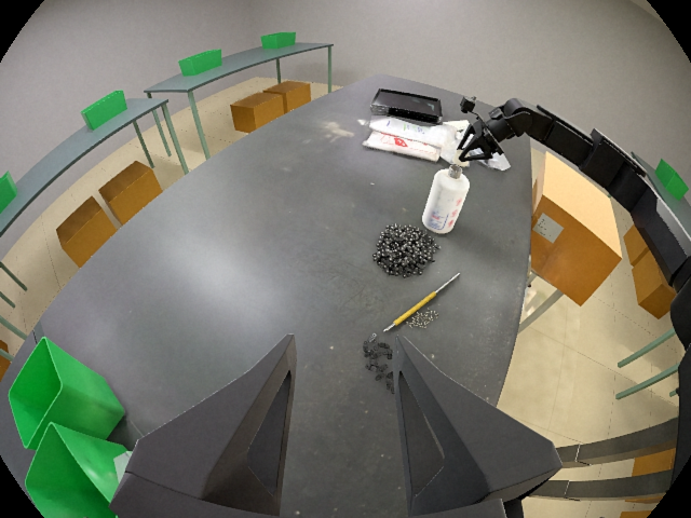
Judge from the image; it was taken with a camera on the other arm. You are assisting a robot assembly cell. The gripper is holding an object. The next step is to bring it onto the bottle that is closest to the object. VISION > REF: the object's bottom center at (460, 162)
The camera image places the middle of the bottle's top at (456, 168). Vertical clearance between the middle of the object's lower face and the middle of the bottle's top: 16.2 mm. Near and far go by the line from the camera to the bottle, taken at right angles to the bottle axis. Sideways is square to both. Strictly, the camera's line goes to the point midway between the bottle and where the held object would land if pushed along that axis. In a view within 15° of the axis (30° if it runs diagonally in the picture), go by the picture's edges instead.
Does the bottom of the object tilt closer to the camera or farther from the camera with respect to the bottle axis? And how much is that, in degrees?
2 deg farther
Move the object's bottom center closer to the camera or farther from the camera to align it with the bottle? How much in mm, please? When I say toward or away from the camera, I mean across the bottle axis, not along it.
Unclear from this view: somewhere between 18.0 mm closer and 6.0 mm farther. A closer look or another angle would help.
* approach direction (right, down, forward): [-0.02, 0.61, 0.79]
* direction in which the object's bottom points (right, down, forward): [-0.02, 0.59, 0.81]
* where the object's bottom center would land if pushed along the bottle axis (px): (458, 167)
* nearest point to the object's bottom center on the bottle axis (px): (457, 163)
